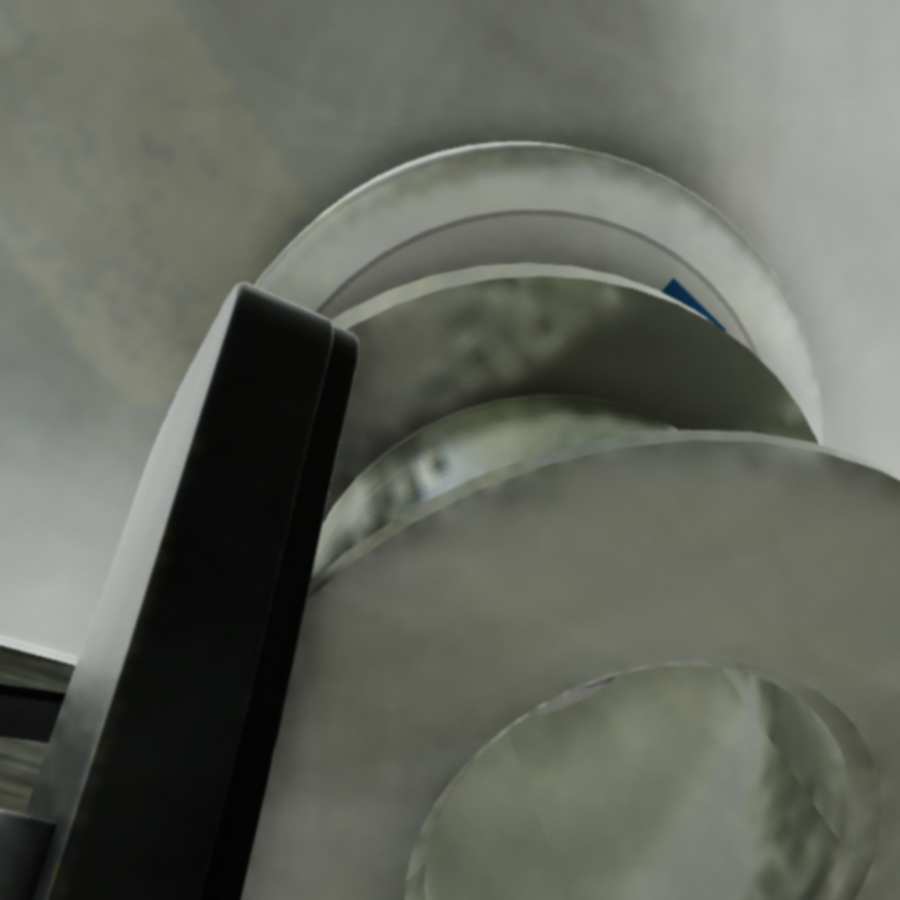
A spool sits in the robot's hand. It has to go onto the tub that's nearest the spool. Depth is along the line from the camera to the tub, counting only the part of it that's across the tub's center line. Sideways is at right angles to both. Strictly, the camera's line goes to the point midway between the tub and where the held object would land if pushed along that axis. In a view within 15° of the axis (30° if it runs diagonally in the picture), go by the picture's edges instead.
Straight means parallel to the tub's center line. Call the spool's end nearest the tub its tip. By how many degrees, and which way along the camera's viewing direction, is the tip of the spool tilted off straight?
7° toward the camera
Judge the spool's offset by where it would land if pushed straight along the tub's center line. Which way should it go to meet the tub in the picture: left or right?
Right
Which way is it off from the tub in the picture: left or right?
Left
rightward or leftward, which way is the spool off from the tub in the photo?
leftward
